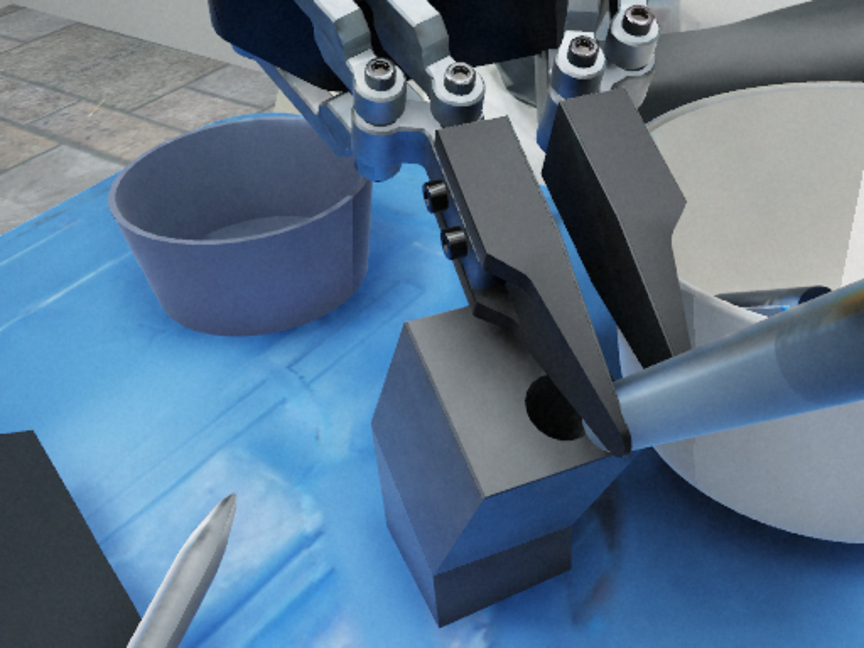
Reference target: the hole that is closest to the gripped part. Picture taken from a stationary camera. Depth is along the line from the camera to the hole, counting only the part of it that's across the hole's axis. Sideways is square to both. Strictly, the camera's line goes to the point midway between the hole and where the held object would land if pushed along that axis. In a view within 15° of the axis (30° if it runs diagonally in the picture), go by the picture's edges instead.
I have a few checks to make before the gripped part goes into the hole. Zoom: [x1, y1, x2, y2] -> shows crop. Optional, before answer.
[420, 190, 820, 590]
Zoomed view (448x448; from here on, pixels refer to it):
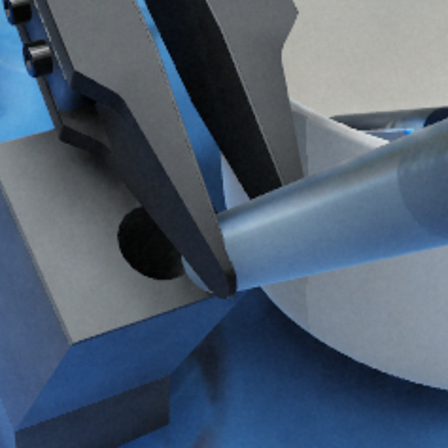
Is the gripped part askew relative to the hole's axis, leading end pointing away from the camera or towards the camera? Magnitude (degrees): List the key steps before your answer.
Leading end at [218, 255]
50 mm back along its center line: [373, 206]
If it were straight, that would be at [371, 67]
The difference has a component of 95.0 px towards the camera
At about 6.78 px/mm, that's 95.0 / 6.78 = 14.0 mm
Its rear end leans asin(14.0 / 50) = 16° that way, so its leading end points away from the camera
So: 16 deg away
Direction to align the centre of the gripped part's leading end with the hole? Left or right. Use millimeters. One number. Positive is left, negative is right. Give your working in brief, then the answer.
Leading end at [218, 255], hole at [157, 241]
Gap along the axis ≈ 3.7 mm
Pushed straight in, it lands at [210, 265]
Its miss has a component of 55.9 px right
Scale that way ≈ 6.58 px/mm
Offset = 55.9 / 6.58 = 8.5 mm
So: 8.5
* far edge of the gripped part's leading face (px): [241, 227]
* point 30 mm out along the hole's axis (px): [226, 142]
